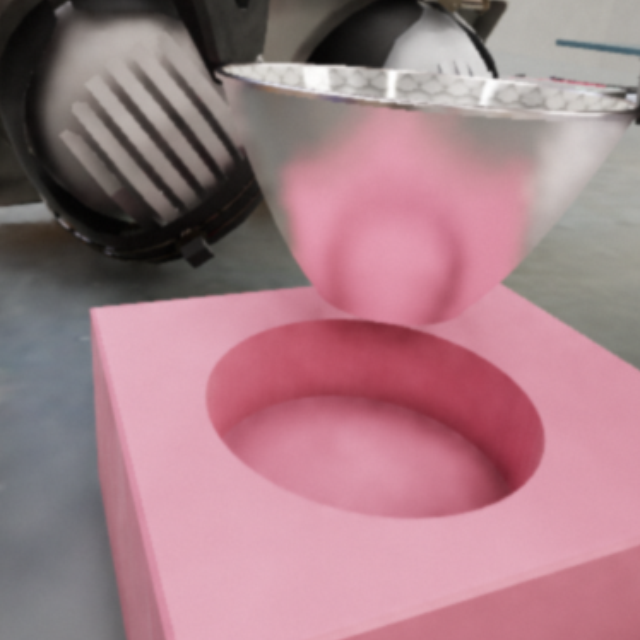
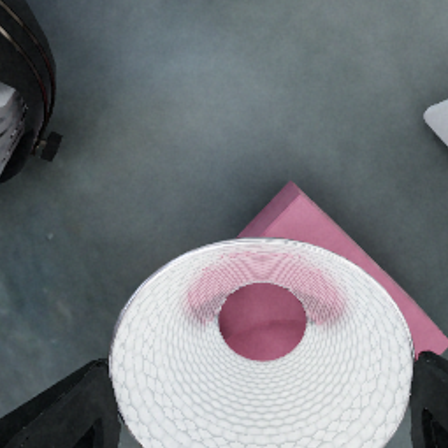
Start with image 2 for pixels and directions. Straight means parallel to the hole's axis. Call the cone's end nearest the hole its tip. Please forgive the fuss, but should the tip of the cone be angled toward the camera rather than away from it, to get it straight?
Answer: Yes

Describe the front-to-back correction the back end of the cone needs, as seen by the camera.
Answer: Leaning away from the camera

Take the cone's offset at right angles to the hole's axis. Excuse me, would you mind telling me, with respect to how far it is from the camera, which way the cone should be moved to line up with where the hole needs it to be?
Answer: Farther from the camera

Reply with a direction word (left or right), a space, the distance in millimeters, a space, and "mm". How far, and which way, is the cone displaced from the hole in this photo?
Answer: left 5.1 mm

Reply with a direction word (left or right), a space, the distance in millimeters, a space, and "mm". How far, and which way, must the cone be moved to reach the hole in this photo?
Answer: right 5.1 mm
